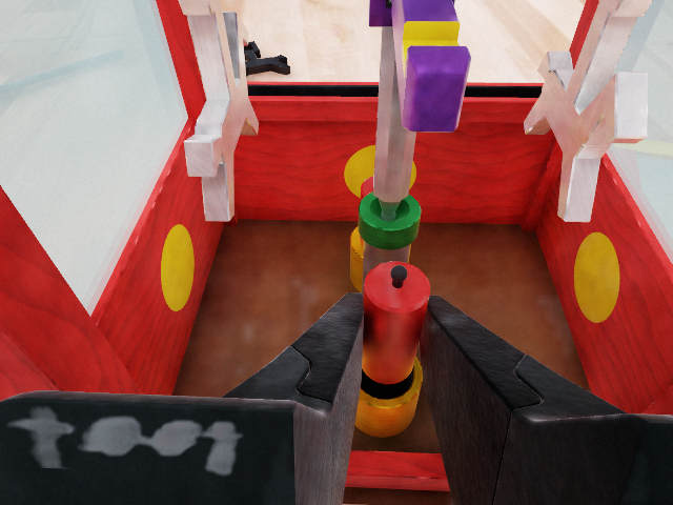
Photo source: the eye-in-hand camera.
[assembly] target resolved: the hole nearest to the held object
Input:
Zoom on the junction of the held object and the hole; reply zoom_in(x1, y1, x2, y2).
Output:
zoom_in(320, 230, 510, 420)
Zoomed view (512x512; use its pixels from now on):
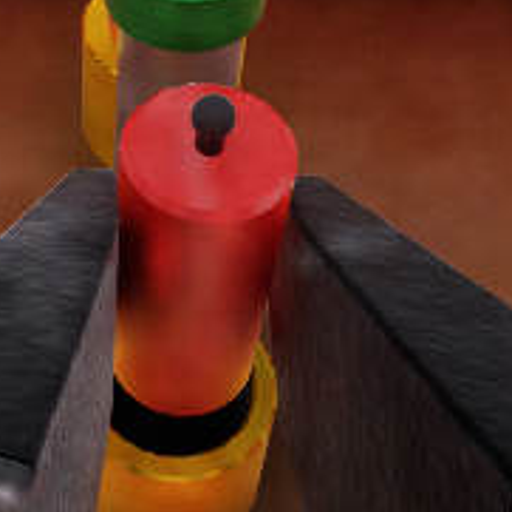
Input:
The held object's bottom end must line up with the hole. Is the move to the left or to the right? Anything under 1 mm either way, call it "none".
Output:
none
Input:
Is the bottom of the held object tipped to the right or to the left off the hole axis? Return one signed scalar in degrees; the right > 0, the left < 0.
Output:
-1
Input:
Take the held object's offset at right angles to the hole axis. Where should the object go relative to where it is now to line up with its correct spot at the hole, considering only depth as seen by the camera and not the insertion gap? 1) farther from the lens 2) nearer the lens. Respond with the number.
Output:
2
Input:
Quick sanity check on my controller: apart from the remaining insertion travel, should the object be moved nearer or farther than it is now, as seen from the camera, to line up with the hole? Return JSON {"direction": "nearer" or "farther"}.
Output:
{"direction": "nearer"}
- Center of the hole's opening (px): [172, 380]
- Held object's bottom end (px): [179, 352]
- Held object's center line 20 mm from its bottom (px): [196, 233]
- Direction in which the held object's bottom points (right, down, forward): [0.01, 0.68, 0.74]
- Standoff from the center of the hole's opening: 0.9 mm
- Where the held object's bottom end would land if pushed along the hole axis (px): [179, 357]
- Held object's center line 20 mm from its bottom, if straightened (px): [193, 231]
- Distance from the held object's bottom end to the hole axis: 2.6 mm
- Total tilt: 1°
